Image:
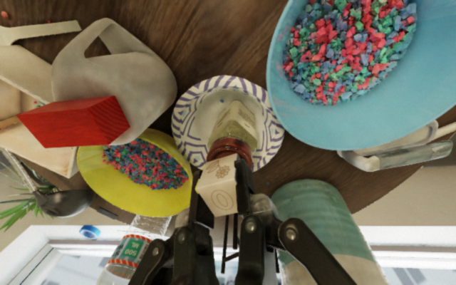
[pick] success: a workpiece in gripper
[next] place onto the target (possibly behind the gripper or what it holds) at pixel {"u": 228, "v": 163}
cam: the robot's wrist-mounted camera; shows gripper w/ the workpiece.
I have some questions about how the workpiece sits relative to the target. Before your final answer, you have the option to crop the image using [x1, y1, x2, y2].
[180, 110, 290, 220]
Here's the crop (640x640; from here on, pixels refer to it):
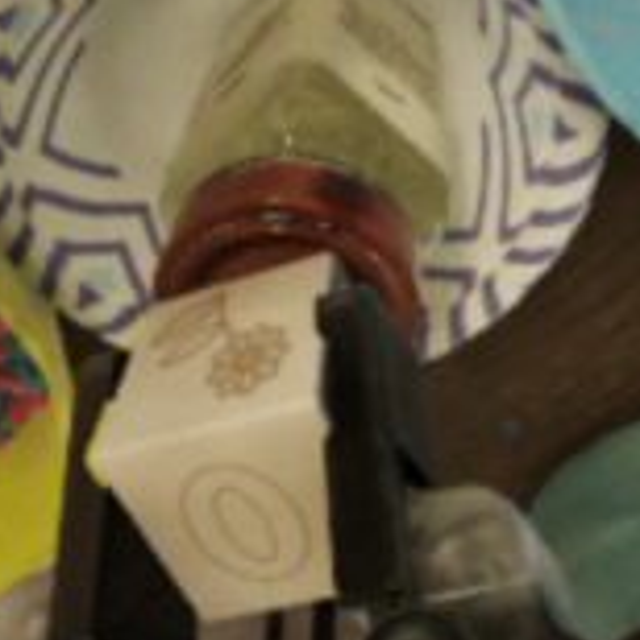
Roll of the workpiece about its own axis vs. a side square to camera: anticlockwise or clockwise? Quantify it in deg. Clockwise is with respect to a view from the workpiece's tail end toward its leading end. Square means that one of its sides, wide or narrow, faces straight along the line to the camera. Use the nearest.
31 degrees anticlockwise
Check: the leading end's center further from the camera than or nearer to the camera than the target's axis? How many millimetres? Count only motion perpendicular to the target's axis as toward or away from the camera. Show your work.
Leading end at (278, 359), target at (283, 312)
Gap along the axis ≈ 17.7 mm
Pushed straight on, it lands at (289, 282)
Its miss has a component of 31.1 px nearer to the camera
Scale that way ≈ 4.8 px/mm
Offset = 31.1 / 4.8 = 6.5 mm
Final answer: 6.5 mm nearer
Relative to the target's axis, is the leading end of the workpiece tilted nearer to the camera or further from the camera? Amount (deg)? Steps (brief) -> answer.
If it were straight, the workpiece would be seen about 44° from end-on
It's seen about 40° from end-on
Its tail end leans 44 - 40 = 4° nearer to the camera, so its leading end points further from the camera
Final answer: 4 degrees further
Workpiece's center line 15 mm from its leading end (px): (265, 433)
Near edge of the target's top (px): (299, 201)
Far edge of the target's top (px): (270, 407)
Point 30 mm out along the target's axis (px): (263, 456)
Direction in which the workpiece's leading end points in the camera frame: [0.11, -0.49, 0.87]
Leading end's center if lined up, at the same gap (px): (272, 391)
